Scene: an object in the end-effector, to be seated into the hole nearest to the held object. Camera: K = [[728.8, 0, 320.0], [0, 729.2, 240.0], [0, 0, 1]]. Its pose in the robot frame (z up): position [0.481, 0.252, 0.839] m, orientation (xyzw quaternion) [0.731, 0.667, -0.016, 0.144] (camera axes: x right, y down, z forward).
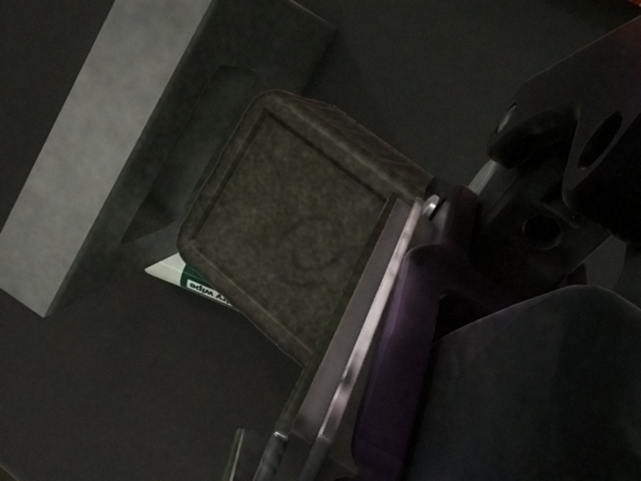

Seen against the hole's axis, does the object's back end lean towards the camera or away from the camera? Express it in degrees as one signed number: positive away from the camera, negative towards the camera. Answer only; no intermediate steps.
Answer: -16
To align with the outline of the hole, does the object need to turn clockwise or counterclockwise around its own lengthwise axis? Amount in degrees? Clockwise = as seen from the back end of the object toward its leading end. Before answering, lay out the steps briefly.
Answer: Across its leading end, its midline runs from (204, 237) to (286, 96)
Matched to the hole, that would run from (203, 237) to (287, 96)
So it's rolled about 1° counterclockwise
Final answer: Clockwise, 1 deg
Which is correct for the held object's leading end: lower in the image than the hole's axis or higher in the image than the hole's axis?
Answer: Higher
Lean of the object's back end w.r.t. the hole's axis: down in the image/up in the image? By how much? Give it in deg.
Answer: Down, 5 deg
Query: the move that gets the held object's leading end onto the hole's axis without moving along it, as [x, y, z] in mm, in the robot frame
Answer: [5.4, -4.2, -8.7]
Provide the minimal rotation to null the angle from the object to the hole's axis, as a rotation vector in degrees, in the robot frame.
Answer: [-13, 10, 0]
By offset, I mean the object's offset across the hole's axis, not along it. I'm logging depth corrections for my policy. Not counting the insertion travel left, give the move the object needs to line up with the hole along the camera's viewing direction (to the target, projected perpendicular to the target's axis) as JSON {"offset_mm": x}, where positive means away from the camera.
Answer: {"offset_mm": 10.2}
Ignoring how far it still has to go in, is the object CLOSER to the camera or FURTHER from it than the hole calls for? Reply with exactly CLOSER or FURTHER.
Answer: CLOSER
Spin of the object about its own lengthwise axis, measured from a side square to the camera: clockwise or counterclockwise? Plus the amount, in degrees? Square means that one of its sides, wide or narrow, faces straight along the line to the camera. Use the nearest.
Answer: Counterclockwise, 16 deg
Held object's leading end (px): (244, 168)
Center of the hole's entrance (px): (192, 153)
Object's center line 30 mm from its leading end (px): (328, 235)
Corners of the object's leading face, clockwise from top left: (254, 85), (314, 105), (236, 236), (168, 238)
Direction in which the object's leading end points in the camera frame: [-0.73, -0.59, 0.35]
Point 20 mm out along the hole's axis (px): (251, 192)
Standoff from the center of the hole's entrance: 16.8 mm
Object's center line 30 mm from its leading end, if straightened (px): (339, 231)
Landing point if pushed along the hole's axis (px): (192, 134)
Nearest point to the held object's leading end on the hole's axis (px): (242, 186)
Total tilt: 17 deg
